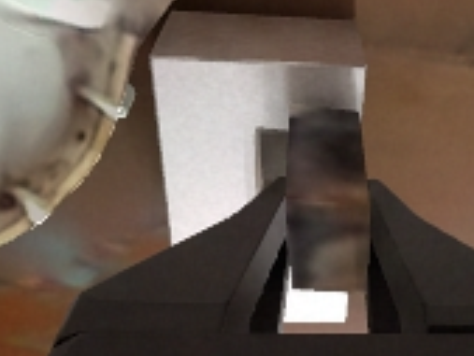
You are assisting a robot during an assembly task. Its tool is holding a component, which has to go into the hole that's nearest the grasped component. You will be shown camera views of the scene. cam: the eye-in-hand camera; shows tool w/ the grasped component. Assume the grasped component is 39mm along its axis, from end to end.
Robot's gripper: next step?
Move the component 7.6 mm left and 8.8 mm away from the camera. Then push it straight in.
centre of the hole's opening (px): [295, 181]
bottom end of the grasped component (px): [324, 154]
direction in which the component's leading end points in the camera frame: [-0.11, -0.53, 0.84]
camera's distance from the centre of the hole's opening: 18.1 cm
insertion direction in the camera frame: [-0.11, -0.56, 0.82]
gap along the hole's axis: 1.1 mm
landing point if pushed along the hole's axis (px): [323, 152]
